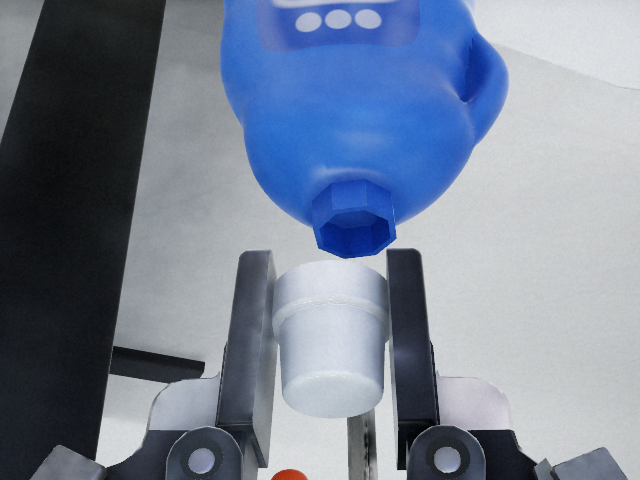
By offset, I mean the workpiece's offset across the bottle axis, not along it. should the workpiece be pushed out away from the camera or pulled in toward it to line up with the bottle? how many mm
pushed out away from the camera, 6 mm

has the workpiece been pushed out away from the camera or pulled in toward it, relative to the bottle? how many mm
pulled in toward the camera, 6 mm

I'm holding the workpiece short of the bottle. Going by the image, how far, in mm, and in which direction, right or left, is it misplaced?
6 mm, left
